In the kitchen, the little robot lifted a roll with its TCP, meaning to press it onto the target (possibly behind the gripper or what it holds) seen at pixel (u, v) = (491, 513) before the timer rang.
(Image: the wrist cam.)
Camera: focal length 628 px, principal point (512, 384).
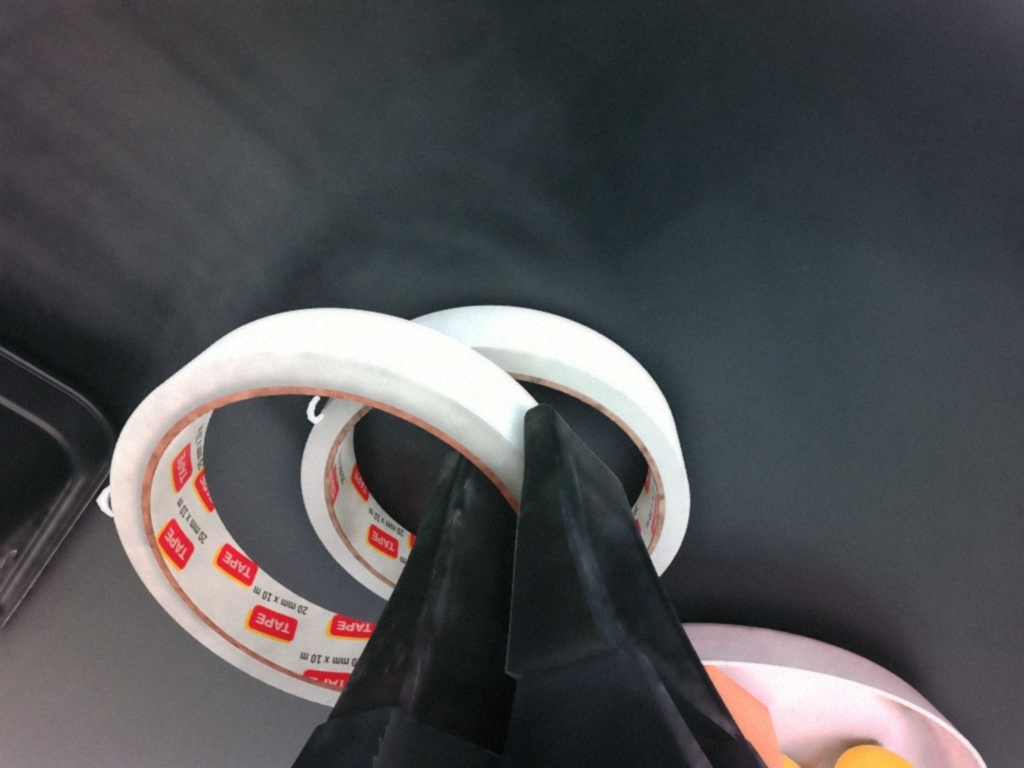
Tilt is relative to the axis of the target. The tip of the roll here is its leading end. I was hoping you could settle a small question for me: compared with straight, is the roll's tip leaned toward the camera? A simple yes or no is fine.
No
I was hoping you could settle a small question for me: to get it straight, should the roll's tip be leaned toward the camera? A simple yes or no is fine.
Yes
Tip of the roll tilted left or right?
Right
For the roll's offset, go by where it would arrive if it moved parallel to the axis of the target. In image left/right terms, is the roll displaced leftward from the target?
Yes
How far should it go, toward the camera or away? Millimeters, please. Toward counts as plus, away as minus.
-3.5 mm
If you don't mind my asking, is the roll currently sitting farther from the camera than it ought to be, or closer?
closer
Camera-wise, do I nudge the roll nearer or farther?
farther
